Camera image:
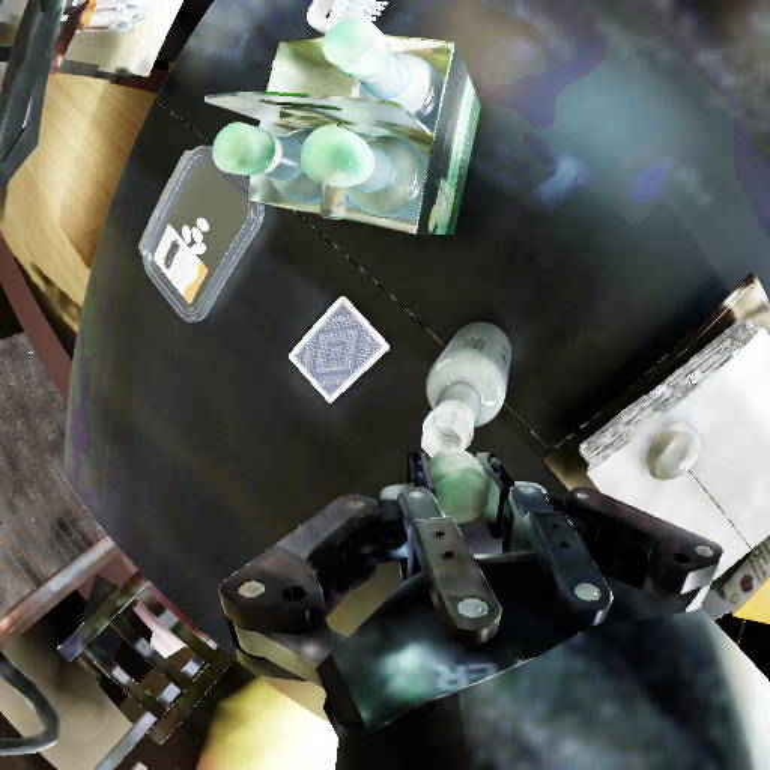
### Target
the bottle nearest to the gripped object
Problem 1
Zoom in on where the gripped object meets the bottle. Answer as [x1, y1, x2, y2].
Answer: [400, 370, 560, 530]
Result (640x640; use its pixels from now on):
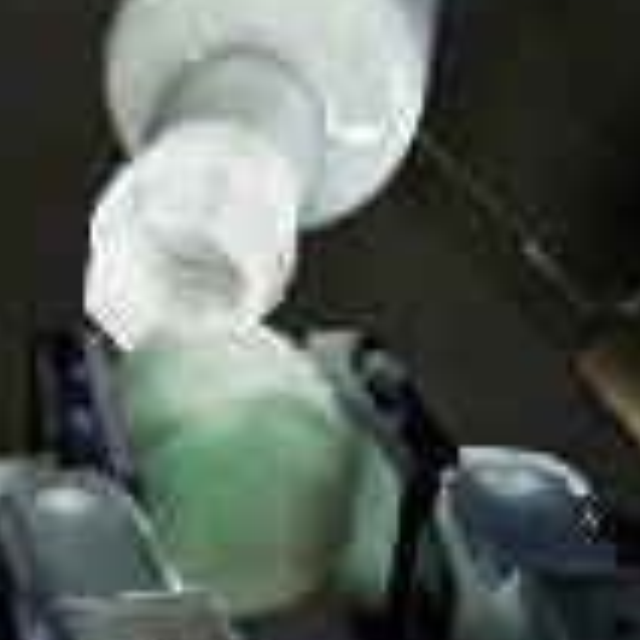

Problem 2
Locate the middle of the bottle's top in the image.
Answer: (172, 293)

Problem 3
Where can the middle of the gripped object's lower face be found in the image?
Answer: (205, 423)

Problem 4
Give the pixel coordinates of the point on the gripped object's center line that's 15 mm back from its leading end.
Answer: (232, 488)

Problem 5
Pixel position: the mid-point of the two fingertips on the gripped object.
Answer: (198, 419)

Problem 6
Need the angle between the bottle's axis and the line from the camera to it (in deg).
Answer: 31

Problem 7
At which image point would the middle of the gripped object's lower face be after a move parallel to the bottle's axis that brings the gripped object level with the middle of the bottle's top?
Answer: (226, 364)

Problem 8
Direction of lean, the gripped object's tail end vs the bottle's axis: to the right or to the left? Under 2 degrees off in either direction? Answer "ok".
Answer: Right

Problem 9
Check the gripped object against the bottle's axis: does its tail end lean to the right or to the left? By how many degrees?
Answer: 18 degrees right

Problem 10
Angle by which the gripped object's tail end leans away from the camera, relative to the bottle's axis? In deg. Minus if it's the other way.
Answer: -14

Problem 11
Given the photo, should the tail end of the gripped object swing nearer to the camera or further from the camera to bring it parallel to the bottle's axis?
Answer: Further

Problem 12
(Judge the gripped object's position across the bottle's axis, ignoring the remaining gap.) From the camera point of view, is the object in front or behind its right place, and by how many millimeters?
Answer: Behind, 6.2 mm

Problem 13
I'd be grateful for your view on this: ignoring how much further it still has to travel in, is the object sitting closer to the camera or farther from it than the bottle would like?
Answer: farther

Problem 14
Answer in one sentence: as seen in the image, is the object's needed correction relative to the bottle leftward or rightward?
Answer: Its needed correction is leftward.

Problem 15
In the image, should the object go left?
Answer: Yes
